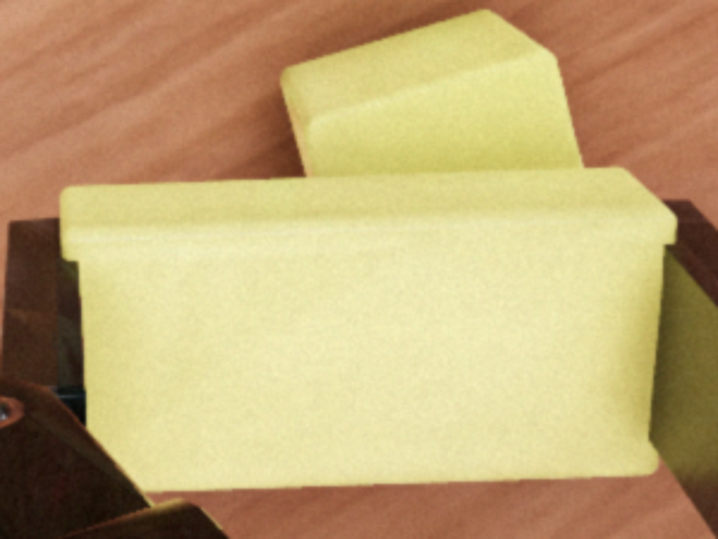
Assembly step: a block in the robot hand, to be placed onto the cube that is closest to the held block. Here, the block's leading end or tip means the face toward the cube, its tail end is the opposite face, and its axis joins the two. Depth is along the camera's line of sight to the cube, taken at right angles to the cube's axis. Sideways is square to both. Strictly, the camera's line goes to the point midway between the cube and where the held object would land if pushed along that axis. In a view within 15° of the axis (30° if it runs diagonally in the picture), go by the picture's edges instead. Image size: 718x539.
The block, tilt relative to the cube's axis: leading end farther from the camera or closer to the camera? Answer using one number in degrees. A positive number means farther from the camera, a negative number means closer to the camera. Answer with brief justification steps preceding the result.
If it were straight, the block would be seen about 21° from end-on
It's seen about 26° from end-on
Its tail end leans 26 - 21 = 5° farther from the camera, so its leading end points closer to the camera
Final answer: -5
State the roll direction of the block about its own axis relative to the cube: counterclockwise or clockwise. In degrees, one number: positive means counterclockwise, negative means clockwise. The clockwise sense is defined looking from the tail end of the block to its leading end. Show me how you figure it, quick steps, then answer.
Across its leading end, its midline runs from [63, 307] to [618, 289]
Matched to the cube, that would run from [76, 377] to [611, 217]
So it's rolled about 16° clockwise
Final answer: -16
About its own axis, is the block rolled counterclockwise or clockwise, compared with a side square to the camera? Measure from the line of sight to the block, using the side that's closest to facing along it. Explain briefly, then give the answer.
Across its leading end, its midline runs from [63, 307] to [618, 289]
Square to the camera, that would run from [86, 402] to [603, 190]
So it's rolled about 22° clockwise
Final answer: clockwise
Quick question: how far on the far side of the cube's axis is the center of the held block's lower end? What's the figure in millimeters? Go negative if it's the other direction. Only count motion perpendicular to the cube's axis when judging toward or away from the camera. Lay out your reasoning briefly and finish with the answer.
Leading end at [341, 298], cube at [459, 206]
Gap along the axis ≈ 6.5 mm
Pushed straight on, it lands at [334, 278]
Its miss has a component of 11.3 px farther from the camera
Scale that way ≈ 8.59 px/mm
Offset = 11.3 / 8.59 = 1.3 mm
Final answer: +1.3
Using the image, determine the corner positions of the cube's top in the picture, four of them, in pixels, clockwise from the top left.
[294, 121], [555, 44], [622, 290], [367, 361]
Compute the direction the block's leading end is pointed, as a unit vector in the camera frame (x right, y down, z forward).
[-0.02, -0.25, 0.97]
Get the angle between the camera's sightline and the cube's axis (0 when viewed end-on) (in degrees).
20
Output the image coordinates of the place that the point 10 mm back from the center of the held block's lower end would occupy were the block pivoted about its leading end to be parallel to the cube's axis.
[352, 331]
